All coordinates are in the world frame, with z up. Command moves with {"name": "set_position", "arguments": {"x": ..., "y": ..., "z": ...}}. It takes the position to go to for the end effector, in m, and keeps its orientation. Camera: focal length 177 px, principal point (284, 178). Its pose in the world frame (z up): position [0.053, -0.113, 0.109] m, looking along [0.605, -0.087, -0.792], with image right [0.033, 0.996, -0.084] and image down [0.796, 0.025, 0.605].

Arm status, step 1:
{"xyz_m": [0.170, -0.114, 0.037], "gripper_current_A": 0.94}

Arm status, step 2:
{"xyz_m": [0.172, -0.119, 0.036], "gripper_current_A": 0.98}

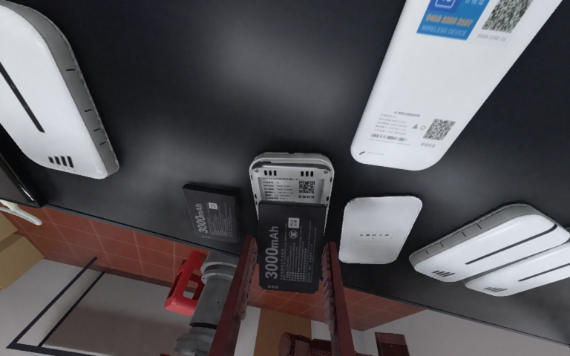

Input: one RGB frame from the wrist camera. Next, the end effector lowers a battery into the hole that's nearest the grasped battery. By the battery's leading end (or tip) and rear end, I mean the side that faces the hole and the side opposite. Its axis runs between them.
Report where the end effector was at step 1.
[0.170, -0.114, 0.037]
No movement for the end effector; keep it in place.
{"name": "set_position", "arguments": {"x": 0.172, "y": -0.119, "z": 0.036}}
